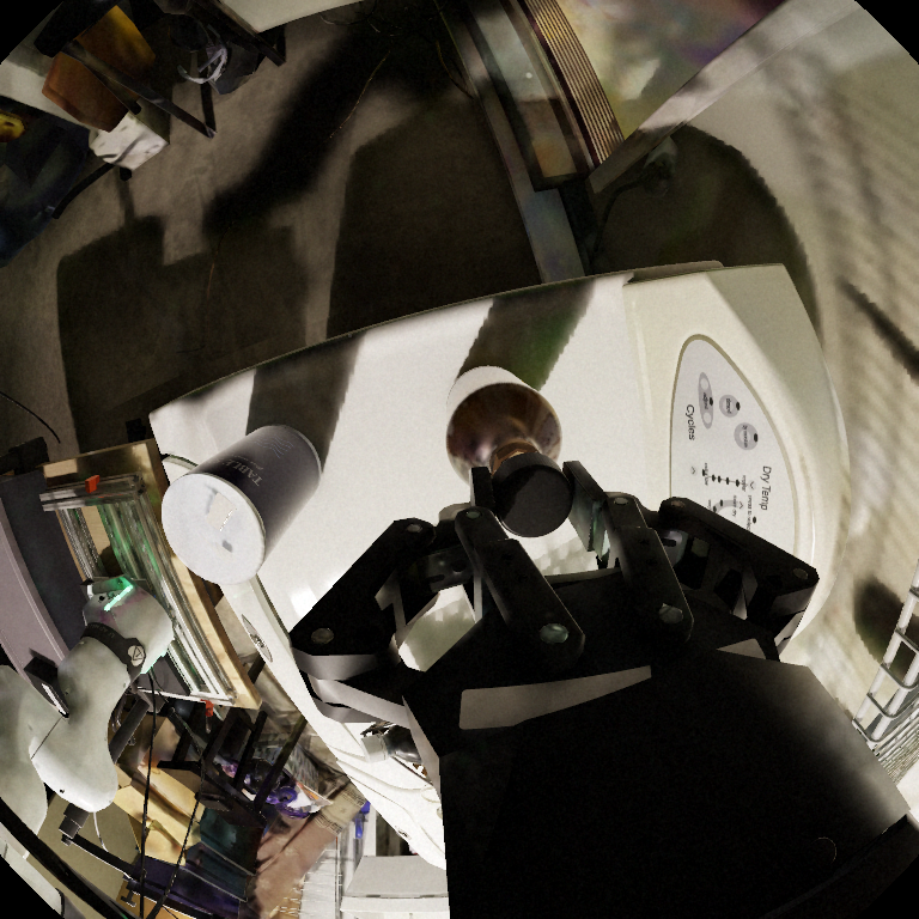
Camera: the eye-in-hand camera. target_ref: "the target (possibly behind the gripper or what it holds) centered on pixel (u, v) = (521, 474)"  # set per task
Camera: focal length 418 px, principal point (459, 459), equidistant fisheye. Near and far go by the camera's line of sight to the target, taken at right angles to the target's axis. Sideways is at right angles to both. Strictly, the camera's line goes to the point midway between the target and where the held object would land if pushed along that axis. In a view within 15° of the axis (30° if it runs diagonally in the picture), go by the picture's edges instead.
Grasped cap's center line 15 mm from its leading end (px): (535, 504)
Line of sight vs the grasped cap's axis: 25.6°
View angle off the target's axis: 22.1°
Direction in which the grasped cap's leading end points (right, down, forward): [-0.03, -0.33, 0.94]
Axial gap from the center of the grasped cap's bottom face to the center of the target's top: 23 mm
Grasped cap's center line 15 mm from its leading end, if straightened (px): (534, 503)
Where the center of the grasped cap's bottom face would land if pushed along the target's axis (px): (519, 470)

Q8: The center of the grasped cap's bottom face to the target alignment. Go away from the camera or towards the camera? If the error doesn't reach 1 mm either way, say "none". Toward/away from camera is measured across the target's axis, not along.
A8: Away

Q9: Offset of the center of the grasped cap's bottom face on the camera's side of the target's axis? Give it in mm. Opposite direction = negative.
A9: 3
